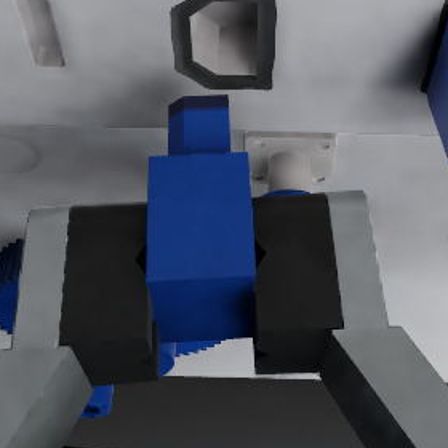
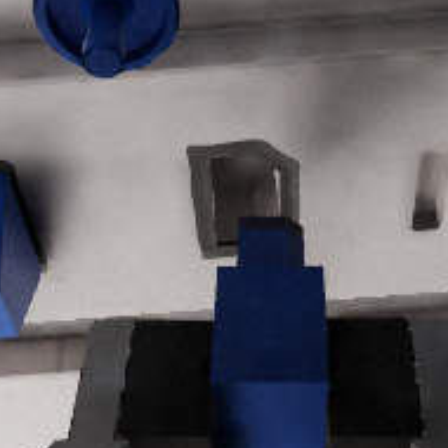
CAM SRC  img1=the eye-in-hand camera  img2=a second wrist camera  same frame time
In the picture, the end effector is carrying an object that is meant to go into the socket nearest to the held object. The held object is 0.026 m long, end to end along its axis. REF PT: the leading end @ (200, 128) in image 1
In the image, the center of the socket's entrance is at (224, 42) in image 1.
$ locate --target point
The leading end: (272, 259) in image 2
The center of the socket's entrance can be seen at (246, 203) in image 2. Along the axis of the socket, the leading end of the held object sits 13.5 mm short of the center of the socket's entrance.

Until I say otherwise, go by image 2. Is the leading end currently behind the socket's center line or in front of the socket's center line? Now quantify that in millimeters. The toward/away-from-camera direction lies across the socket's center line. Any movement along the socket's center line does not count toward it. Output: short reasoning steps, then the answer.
Image 2: leading end at (272, 259), socket at (246, 203)
Image 1: leading end at (200, 128), socket at (224, 42)
Let g be the gap along the axis, d the offset away from image 2's camera, and s the offset to the right in image 2
s ≈ 2.9 mm
In image 2 it looks 7.7 mm out along the axis: 0.72 g + 0.69 d - 0.01 s = 7.7
In image 1 it looks 12.4 mm out along the axis: 0.78 g - 0.63 d + 0.05 s = 12.4
Solving: g = 13.4 mm, d = -2.8 mm
Answer: 2.8 mm in front
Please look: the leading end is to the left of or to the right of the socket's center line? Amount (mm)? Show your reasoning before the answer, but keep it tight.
Leading end at (272, 259), socket at (246, 203)
Gap along the axis ≈ 13.5 mm
Pushed straight in, it lands at (264, 187)
Its miss has a component of 20.0 px to the right
Scale that way ≈ 6.95 px/mm
Offset = 20.0 / 6.95 = 2.9 mm
Answer: 2.9 mm right
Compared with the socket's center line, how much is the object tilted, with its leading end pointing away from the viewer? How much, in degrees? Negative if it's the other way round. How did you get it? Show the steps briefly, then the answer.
Leading end at (272, 259)
20 mm back along its center line: (271, 388)
If it were straight, that would be at (286, 390)
The difference has a component of 2.3 px toward the viewer
At about 4.55 px/mm, that's 2.3 / 4.55 = 0.5 mm
Its rear end leans asin(0.5 / 20) = 1° that way, so its leading end points away from the viewer
Answer: 1
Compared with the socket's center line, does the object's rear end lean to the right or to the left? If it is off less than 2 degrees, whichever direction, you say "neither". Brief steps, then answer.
Leading end at (272, 259)
20 mm back along its center line: (271, 388)
If it were straight, that would be at (286, 390)
The difference has a component of 14.3 px to the left
At about 8.6 px/mm, that's 14.3 / 8.6 = 1.7 mm
Its rear end leans asin(1.7 / 20) = 5° that way, so its leading end points to the right
Answer: Left
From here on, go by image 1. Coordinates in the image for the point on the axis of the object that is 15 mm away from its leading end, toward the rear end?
(202, 227)
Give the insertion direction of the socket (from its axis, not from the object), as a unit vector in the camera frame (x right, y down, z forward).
[0.02, -0.76, 0.66]
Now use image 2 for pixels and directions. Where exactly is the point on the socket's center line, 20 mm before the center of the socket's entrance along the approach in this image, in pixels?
(255, 314)
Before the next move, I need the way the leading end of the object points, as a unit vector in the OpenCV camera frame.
[0.03, -0.73, 0.68]
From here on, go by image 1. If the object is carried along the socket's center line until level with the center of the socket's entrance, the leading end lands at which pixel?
(206, 53)
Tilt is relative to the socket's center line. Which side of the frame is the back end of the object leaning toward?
Right
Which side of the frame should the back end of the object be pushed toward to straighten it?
Left
